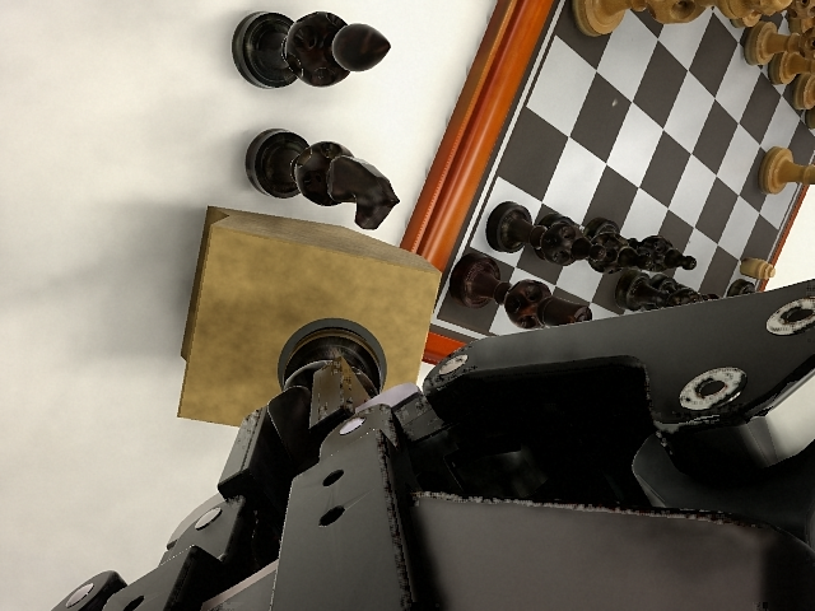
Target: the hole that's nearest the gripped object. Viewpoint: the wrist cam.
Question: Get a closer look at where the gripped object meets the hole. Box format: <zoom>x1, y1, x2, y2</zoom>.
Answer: <zoom>150, 220, 530, 600</zoom>
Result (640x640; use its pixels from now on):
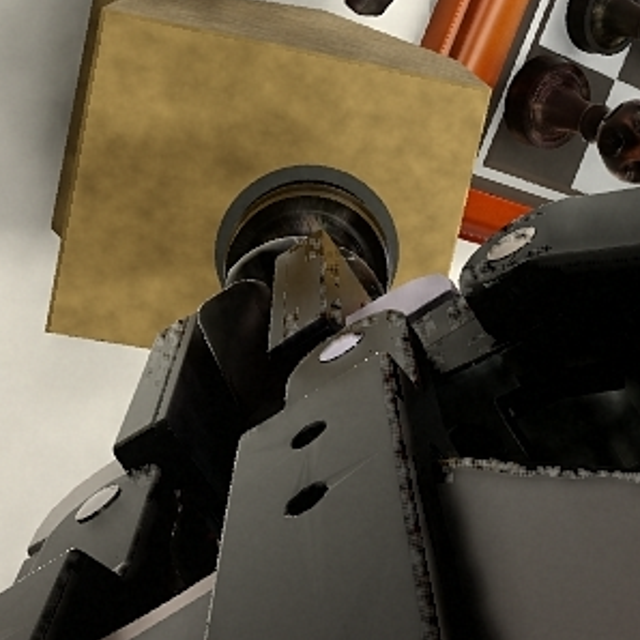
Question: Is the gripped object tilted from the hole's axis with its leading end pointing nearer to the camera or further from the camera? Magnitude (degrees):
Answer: 4° further
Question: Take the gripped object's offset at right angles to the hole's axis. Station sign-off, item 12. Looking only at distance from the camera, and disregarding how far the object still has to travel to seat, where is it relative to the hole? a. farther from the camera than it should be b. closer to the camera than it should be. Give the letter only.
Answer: b
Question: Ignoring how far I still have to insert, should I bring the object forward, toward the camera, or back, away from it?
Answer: I should bring it back.
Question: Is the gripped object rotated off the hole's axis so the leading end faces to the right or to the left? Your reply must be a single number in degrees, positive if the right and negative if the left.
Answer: 3
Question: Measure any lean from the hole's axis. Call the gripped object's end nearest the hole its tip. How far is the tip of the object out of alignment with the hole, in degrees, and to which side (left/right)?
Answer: 3 degrees, right
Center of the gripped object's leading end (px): [308, 264]
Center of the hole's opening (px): [307, 254]
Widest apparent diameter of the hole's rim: 154 px
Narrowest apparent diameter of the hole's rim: 146 px
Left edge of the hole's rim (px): [230, 259]
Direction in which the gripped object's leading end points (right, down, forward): [-0.07, -0.11, 0.99]
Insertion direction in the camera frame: [-0.12, -0.19, 0.97]
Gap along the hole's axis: 28.2 mm
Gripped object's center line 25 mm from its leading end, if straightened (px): [311, 309]
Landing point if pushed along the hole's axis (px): [306, 225]
